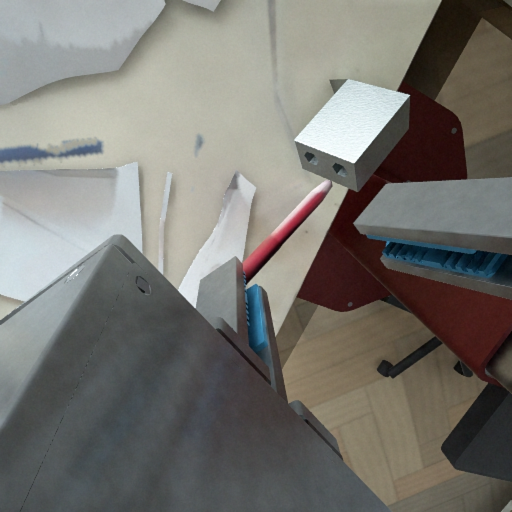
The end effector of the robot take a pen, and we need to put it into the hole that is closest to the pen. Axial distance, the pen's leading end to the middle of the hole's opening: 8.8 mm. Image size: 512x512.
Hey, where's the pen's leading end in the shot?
[331, 180]

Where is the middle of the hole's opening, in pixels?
[339, 169]

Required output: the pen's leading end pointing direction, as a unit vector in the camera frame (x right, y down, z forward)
[0.65, -0.69, 0.31]

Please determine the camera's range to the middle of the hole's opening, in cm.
24.4 cm

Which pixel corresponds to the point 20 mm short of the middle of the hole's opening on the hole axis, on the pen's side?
[319, 194]

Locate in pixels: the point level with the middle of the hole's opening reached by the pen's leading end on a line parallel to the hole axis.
[340, 170]

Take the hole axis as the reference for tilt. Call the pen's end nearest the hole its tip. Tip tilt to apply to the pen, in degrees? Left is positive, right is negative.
+3°

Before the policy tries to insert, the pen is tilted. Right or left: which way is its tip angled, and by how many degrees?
Right, 3 degrees

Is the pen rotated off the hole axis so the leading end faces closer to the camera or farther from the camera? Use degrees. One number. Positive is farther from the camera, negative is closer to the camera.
5

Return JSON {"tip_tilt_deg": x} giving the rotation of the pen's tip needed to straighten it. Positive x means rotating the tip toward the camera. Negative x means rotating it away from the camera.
{"tip_tilt_deg": 5}

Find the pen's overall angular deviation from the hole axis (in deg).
5°
